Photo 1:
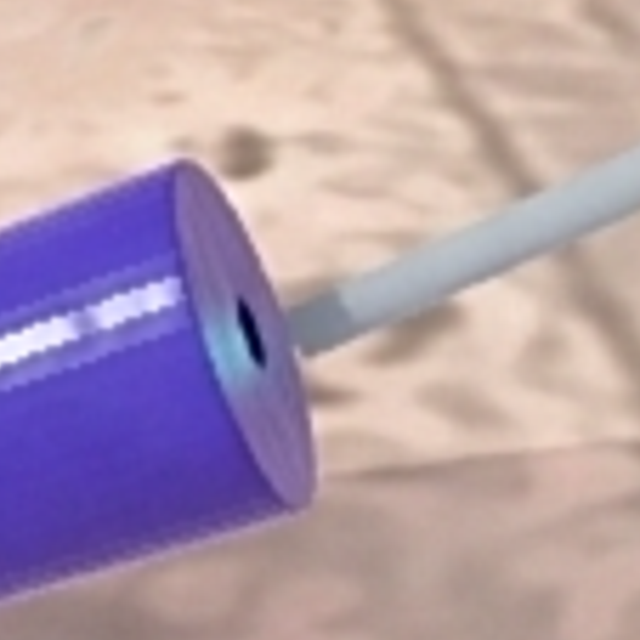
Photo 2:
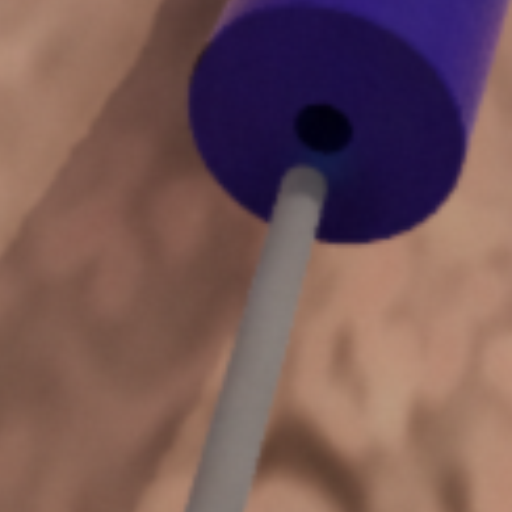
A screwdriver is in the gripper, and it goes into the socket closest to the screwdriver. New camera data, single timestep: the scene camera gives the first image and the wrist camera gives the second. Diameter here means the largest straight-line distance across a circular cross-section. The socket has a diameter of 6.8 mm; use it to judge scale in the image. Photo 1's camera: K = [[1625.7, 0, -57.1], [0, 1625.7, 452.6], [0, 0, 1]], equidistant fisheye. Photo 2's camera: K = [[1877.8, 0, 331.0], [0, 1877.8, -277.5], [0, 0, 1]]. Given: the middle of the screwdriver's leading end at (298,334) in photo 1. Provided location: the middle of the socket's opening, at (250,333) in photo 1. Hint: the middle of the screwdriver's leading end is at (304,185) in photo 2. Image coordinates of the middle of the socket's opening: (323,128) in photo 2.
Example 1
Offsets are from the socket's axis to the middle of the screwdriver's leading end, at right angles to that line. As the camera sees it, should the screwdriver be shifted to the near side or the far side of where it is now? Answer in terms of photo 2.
the near side
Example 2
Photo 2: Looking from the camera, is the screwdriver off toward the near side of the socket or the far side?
Far side
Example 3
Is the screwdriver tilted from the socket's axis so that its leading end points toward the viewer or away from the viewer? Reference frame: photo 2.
away
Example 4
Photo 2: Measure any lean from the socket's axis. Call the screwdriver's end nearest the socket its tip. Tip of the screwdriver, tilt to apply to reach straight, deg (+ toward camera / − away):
6°
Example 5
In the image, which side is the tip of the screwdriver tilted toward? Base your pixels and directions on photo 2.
Left
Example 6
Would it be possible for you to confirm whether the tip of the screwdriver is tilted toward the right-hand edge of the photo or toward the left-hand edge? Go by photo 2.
It is tilted toward the left-hand edge.
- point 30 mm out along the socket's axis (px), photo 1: (571,224)
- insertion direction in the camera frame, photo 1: [-0.86, 0.29, 0.41]
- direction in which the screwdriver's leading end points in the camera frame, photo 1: [-0.79, 0.37, 0.49]
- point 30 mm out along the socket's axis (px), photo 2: (253,300)
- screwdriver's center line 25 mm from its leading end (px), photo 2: (268,316)
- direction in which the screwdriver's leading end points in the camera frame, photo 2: [0.14, -0.31, 0.94]
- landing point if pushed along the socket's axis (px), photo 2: (310,170)
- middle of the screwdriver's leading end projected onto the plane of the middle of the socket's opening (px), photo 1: (269,344)
